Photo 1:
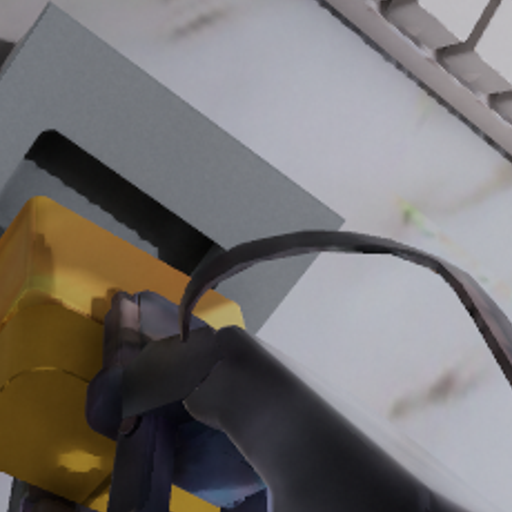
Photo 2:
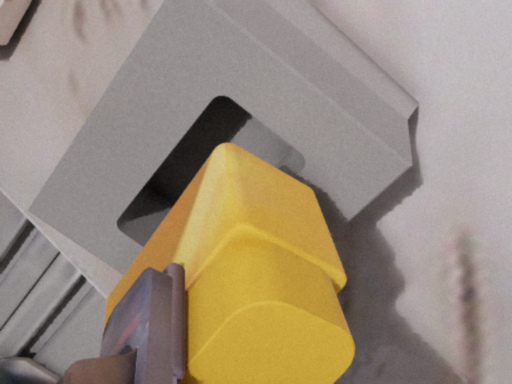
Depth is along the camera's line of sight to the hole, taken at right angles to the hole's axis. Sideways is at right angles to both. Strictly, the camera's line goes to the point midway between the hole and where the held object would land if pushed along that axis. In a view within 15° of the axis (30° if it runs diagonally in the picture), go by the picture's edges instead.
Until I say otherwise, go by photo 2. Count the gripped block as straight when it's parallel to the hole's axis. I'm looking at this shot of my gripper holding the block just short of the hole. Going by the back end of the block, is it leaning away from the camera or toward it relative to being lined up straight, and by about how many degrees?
Toward the camera, 7°
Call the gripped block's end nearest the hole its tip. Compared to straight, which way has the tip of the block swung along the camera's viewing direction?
Away from the camera
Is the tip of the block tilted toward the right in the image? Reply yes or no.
no
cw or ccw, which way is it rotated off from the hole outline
ccw
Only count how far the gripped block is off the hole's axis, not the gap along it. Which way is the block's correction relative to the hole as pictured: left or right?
Left
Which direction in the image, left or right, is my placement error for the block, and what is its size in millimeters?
Right, 7.5 mm
